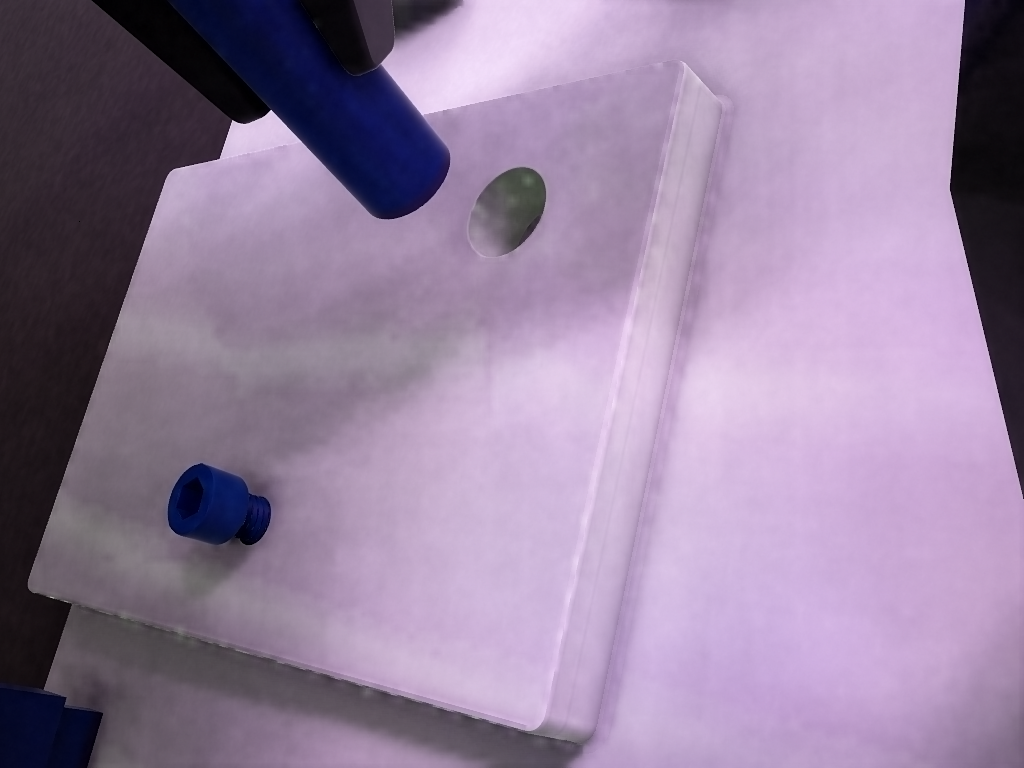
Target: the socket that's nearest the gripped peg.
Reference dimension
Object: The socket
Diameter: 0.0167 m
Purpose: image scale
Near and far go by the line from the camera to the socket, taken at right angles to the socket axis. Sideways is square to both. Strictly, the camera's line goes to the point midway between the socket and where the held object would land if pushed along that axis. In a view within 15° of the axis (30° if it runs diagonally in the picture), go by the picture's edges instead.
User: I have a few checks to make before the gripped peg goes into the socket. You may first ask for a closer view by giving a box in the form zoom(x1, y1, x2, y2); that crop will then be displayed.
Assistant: zoom(110, 0, 700, 590)
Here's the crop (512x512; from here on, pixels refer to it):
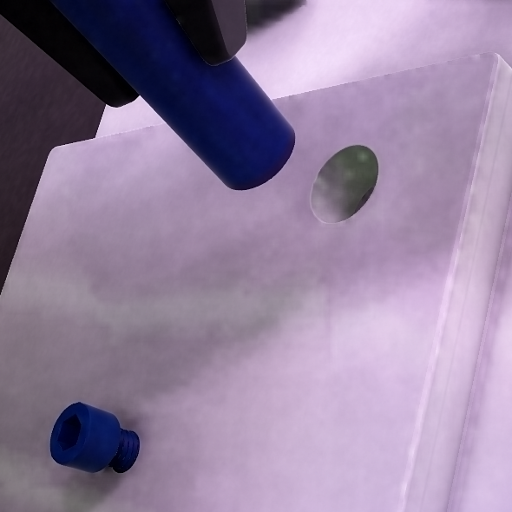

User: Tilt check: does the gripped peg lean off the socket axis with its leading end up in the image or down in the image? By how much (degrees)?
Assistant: 11.5° down

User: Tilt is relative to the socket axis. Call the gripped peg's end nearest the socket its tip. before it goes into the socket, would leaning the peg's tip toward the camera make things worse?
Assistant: no

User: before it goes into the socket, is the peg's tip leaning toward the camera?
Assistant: no

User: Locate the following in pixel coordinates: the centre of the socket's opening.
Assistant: [343, 183]

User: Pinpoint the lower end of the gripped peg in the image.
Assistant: [258, 155]

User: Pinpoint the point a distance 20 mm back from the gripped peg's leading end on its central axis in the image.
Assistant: [193, 80]

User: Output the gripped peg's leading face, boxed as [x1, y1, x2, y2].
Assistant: [222, 120, 296, 191]

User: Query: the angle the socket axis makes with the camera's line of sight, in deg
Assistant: 49.6

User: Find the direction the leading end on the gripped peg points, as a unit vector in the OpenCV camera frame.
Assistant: [0.47, 0.48, 0.74]

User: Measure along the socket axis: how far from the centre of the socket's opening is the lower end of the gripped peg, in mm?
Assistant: 21.4 mm

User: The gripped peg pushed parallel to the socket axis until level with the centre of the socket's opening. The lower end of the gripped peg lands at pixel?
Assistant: [332, 207]

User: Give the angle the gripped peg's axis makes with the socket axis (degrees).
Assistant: 11.6
